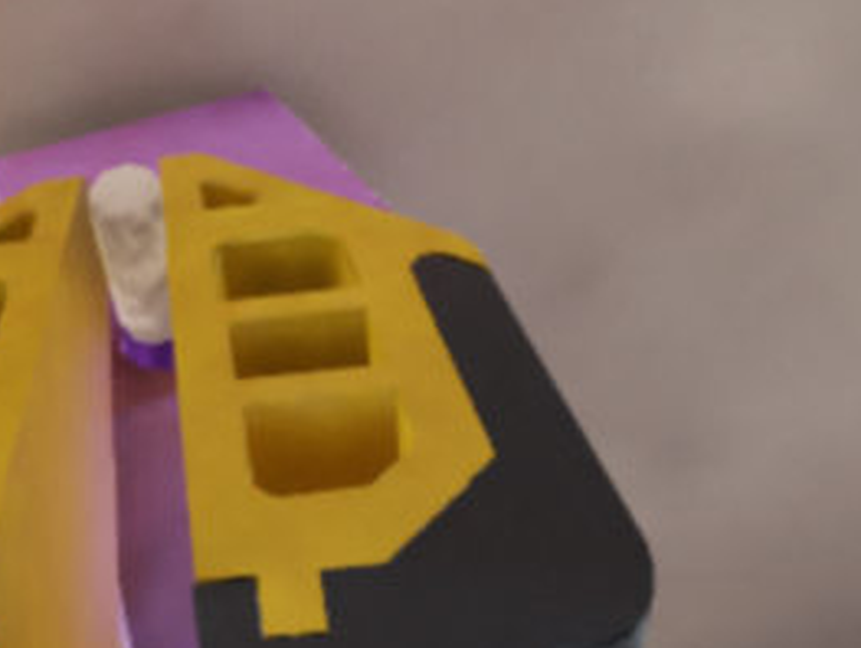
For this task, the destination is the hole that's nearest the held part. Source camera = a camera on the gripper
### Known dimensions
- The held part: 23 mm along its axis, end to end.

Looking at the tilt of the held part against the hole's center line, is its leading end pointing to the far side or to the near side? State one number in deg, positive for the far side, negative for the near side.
23
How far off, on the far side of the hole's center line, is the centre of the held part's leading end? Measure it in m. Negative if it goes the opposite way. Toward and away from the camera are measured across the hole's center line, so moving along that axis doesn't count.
0.0006
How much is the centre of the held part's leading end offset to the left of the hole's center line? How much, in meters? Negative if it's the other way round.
0.0017
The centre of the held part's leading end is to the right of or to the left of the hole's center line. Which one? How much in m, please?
Left, 0.0017 m
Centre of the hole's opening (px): (174, 335)
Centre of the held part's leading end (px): (155, 317)
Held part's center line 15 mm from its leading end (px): (136, 237)
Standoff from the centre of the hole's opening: 0.0022 m
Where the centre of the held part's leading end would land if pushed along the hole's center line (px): (158, 334)
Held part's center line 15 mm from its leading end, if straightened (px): (135, 199)
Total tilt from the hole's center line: 23°
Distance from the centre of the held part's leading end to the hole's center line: 0.0018 m
